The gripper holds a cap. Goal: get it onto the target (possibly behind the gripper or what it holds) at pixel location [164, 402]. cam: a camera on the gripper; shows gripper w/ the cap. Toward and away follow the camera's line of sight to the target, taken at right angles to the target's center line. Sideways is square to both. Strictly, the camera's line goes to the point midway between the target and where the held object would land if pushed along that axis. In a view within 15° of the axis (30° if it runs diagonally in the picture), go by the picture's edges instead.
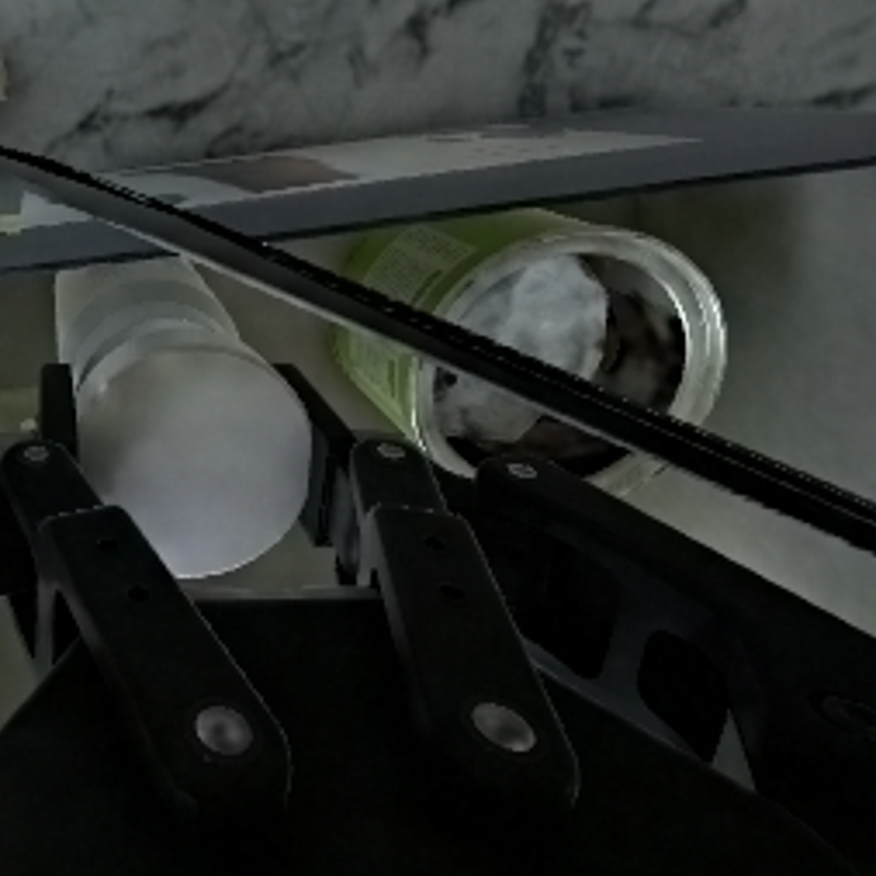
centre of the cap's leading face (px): (179, 437)
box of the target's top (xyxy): [74, 317, 253, 482]
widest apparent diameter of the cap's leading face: 228 px
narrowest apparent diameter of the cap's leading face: 212 px
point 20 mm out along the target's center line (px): (180, 447)
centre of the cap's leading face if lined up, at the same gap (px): (177, 439)
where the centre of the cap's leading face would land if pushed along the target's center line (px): (166, 400)
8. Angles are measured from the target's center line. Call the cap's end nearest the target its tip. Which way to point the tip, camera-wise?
Toward the camera.
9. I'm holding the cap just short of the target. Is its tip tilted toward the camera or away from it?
Away from the camera.
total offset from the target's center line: 0.7 mm
